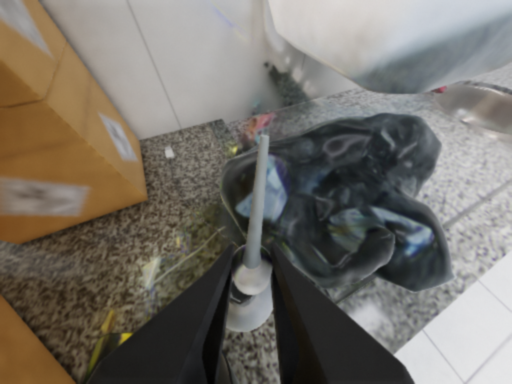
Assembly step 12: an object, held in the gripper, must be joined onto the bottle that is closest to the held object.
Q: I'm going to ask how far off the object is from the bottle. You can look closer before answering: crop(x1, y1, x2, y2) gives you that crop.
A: crop(170, 180, 310, 320)
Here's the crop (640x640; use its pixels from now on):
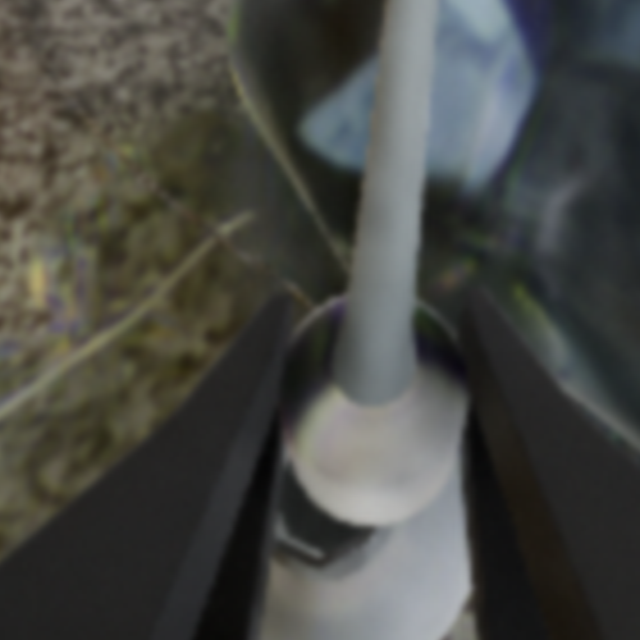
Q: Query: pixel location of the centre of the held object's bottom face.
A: (373, 428)
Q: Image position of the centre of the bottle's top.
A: (320, 487)
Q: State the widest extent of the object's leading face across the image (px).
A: 182
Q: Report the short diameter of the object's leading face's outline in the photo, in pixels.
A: 170
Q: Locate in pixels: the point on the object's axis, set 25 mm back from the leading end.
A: (374, 358)
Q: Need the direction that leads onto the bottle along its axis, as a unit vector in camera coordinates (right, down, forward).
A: [-0.01, 0.54, 0.84]
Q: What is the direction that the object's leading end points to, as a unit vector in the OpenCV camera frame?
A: [-0.02, 0.70, 0.72]
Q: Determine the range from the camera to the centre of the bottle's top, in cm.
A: 12.9 cm
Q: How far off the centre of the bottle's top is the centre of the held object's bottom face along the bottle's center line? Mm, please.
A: Can't tell exactly from nearly end-on: about 2 to 16 mm. A side view would settle it.
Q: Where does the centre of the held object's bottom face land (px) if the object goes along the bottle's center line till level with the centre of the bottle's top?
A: (373, 432)
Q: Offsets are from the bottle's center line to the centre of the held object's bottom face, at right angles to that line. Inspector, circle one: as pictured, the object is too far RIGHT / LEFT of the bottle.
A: Right
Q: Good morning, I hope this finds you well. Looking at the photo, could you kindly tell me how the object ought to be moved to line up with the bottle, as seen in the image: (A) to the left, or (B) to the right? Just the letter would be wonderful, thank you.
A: A
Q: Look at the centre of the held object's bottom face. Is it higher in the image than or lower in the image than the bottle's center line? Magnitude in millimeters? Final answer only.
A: 7 mm higher
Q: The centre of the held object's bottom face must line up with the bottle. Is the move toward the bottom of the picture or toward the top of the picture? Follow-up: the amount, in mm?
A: 7 mm down
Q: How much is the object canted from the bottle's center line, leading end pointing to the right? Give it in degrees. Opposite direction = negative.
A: 0
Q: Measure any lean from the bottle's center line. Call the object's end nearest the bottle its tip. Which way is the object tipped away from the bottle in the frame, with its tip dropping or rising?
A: dropping
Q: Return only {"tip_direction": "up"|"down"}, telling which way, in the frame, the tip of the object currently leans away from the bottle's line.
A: {"tip_direction": "down"}
